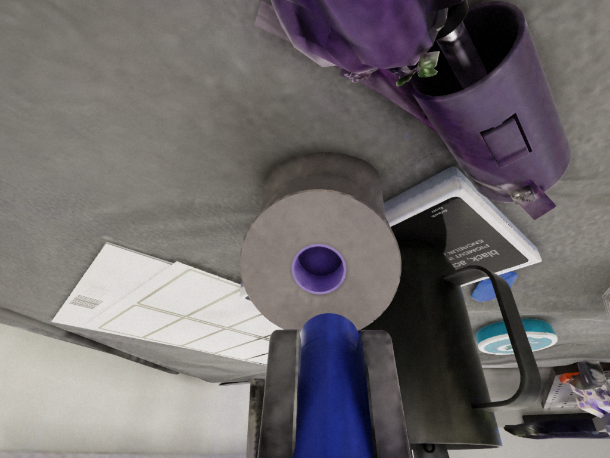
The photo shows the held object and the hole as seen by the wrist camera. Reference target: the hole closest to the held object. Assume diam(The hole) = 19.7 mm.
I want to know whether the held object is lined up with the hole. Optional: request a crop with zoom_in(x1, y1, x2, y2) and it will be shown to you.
zoom_in(170, 108, 520, 458)
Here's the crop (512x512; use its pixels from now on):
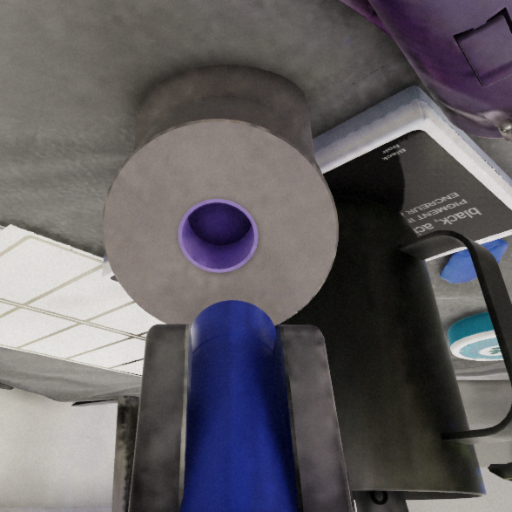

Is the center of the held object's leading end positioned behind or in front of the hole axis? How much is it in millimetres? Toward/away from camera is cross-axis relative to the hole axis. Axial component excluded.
Behind, 3.1 mm

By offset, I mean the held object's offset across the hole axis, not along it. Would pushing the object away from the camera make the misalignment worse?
Yes
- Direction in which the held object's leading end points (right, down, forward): [0.06, -0.30, 0.95]
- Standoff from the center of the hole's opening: 40.4 mm
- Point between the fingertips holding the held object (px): (231, 357)

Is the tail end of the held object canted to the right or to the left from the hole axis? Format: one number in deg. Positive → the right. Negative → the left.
2
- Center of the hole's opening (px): (217, 236)
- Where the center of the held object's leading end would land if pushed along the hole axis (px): (235, 248)
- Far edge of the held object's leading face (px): (230, 373)

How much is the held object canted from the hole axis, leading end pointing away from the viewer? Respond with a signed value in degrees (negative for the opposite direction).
0
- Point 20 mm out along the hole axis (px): (213, 271)

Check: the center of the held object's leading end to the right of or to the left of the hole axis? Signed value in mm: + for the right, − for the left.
5.1
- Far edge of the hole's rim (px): (215, 269)
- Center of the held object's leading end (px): (233, 337)
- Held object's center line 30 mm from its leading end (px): (235, 464)
